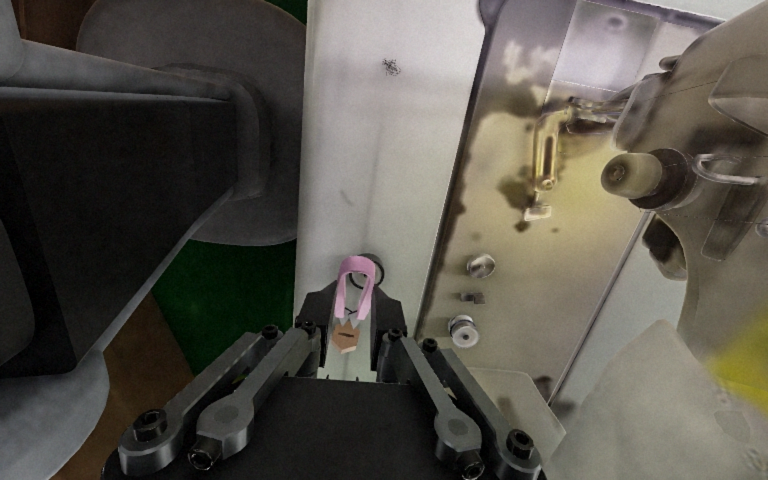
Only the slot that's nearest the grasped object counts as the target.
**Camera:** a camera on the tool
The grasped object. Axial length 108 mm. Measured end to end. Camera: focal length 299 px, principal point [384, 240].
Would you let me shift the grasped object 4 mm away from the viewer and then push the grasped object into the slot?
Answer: Yes. It's already straight, so go ahead.
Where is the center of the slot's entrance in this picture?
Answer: [346, 334]
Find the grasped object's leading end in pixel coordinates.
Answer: [348, 327]
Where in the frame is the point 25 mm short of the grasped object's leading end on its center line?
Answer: [349, 316]
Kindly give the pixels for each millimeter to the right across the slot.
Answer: 1.1
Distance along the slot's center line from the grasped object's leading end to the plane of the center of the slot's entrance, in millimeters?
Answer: Unclear at this size: about 15 to 45 mm. A closer look would settle it.
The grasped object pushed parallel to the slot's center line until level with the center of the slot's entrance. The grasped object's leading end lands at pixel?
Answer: [345, 339]
